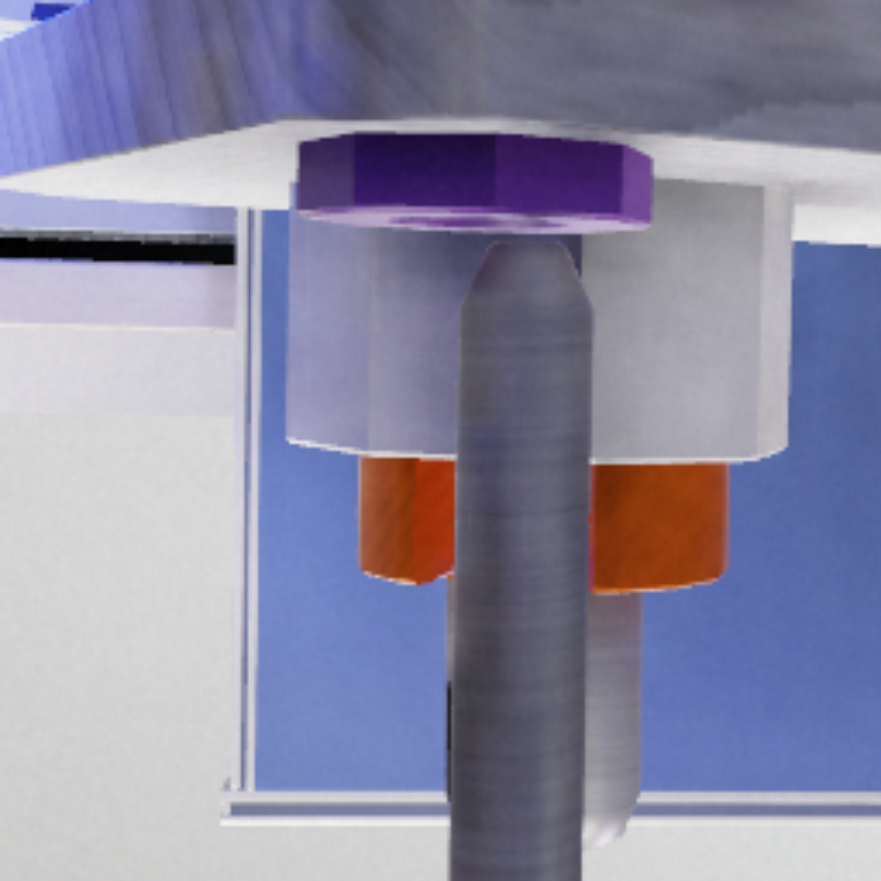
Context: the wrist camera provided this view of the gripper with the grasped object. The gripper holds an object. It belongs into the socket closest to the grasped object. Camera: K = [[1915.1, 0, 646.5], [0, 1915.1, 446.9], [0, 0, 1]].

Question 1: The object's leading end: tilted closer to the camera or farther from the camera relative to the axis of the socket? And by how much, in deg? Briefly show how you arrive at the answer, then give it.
If it were straight, the object would be seen about 87° from end-on
It's seen about 86° from end-on
Its back end leans 87 - 86 = 1° closer to the camera, so its leading end points farther from the camera
Answer: 1 degree farther
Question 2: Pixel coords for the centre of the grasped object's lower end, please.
(528, 241)
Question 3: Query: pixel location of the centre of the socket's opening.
(476, 223)
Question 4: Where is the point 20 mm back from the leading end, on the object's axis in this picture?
(520, 627)
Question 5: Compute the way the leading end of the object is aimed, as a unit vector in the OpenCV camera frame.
[0.02, -1.00, -0.04]
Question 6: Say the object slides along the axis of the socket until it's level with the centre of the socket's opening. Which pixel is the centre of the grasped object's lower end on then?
(528, 217)
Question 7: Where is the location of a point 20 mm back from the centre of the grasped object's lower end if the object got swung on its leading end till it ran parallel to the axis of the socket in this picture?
(519, 626)
